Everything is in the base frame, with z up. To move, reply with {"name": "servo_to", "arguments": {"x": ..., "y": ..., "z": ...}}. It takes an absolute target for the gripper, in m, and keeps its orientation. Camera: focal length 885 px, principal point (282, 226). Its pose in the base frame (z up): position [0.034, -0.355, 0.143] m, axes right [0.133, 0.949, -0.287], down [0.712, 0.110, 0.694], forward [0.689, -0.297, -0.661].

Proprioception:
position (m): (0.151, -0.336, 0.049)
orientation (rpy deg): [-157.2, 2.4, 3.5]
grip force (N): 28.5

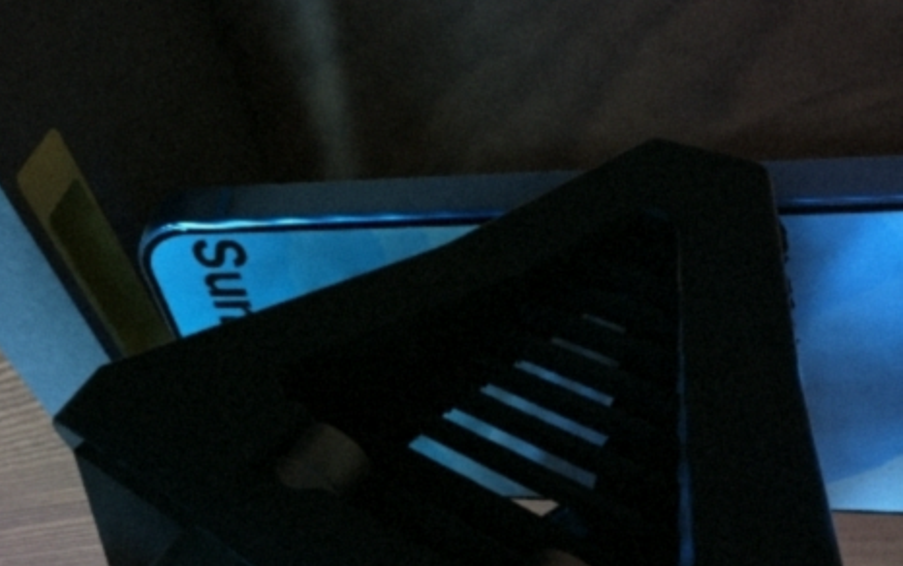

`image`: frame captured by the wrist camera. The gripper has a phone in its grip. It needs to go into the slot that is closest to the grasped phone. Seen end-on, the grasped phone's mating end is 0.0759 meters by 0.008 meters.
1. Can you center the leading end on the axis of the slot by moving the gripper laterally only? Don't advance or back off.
{"name": "servo_to", "arguments": {"x": 0.151, "y": -0.336, "z": 0.049}}

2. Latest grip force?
28.5 N
